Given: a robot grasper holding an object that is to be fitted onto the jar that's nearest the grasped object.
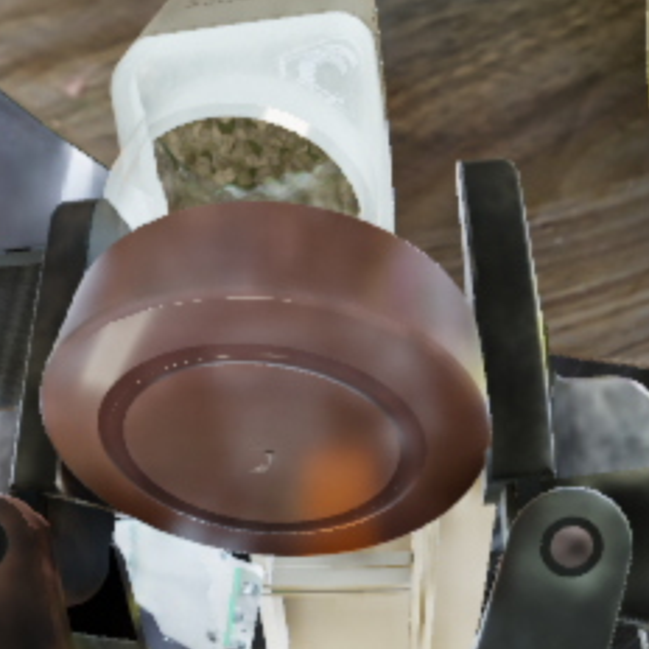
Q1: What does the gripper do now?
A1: Swing the object's rear end 8° towards the camera, pivoting on its leading end. Move the object 7.3 mm left and 2.4 mm away from the camera. Then slide it straight on.
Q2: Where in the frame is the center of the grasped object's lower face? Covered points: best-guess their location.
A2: [272, 361]
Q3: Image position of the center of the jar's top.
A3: [236, 232]
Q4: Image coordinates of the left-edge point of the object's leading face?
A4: [71, 320]
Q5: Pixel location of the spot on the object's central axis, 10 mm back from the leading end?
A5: [261, 435]
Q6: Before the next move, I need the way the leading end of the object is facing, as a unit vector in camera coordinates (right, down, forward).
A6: [0.10, -0.55, 0.83]
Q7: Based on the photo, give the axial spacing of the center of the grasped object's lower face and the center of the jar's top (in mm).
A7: 28.1 mm
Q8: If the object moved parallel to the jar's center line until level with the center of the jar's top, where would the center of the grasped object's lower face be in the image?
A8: [292, 228]
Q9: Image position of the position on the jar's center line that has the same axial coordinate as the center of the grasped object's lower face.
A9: [202, 363]
